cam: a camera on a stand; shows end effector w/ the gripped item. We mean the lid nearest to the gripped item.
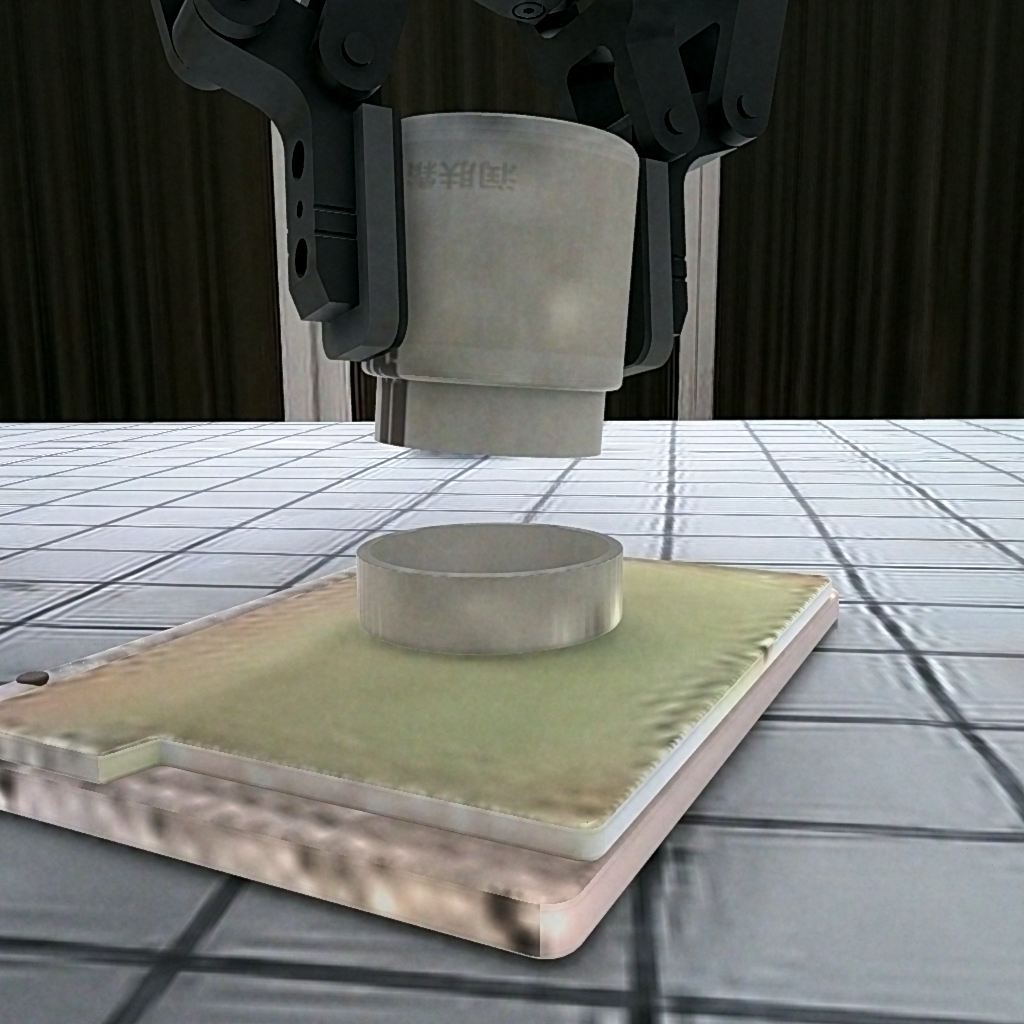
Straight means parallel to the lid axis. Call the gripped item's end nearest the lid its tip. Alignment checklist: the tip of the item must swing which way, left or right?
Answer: right
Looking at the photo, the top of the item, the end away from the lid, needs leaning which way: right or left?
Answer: left
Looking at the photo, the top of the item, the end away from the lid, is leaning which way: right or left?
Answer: right
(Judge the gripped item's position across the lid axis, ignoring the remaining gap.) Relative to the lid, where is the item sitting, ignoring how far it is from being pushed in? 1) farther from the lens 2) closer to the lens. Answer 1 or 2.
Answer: 1
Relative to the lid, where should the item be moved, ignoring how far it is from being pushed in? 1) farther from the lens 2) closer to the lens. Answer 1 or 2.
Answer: 2
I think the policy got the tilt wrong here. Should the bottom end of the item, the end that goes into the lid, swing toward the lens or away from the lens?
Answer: away
